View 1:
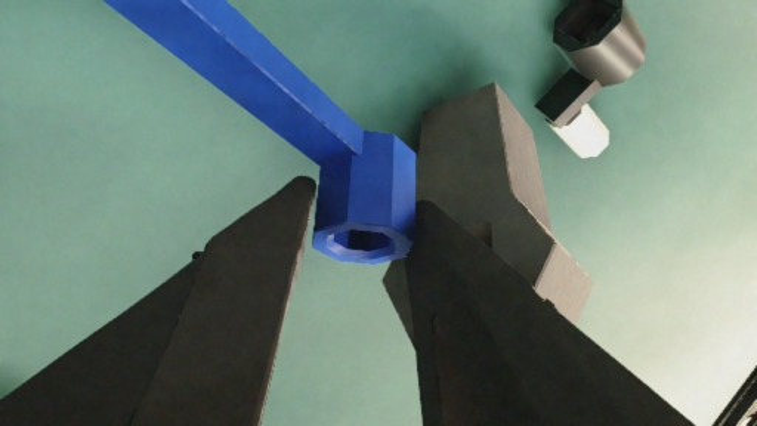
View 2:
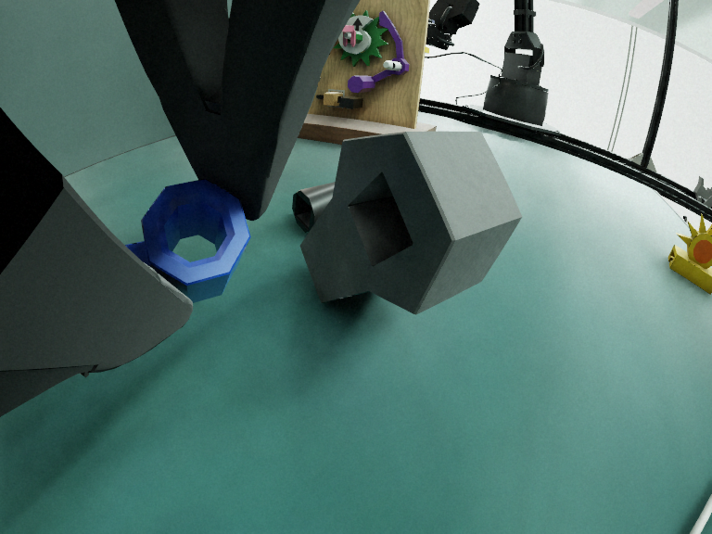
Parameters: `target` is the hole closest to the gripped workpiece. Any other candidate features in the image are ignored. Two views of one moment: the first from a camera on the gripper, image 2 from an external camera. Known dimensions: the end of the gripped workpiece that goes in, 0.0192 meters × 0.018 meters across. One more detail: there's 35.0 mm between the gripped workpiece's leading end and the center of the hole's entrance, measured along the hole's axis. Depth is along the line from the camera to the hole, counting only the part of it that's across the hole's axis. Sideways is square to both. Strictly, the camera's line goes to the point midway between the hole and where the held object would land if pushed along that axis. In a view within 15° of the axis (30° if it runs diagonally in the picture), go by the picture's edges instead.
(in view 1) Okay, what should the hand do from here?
Tilt the gripped workpiece's back end 2° to the far side, pivoting on its leading end. Shift the gripped workpiece 5 mm to the far side. Then guide it straight in.
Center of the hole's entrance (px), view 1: (459, 263)
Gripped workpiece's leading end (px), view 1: (391, 217)
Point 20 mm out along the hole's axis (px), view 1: (416, 233)
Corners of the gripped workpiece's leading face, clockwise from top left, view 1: (372, 183), (413, 169), (412, 256), (368, 266)
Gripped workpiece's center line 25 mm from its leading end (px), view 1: (307, 160)
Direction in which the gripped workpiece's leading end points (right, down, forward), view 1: [0.58, 0.39, 0.71]
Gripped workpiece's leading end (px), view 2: (238, 236)
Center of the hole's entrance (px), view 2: (376, 222)
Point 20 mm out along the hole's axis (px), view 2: (305, 241)
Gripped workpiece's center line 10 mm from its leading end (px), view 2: (190, 247)
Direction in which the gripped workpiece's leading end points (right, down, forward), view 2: [0.82, -0.24, 0.52]
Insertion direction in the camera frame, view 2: [0.83, -0.27, 0.49]
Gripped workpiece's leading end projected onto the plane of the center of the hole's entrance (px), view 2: (378, 202)
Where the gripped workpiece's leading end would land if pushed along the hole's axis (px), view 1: (472, 274)
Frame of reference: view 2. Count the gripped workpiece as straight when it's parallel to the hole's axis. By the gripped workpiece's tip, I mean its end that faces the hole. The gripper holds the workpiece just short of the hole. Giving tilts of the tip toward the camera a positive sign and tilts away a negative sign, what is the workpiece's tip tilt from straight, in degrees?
-2°
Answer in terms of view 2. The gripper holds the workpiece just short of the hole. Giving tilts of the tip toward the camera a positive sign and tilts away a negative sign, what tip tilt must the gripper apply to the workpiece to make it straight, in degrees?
+2°
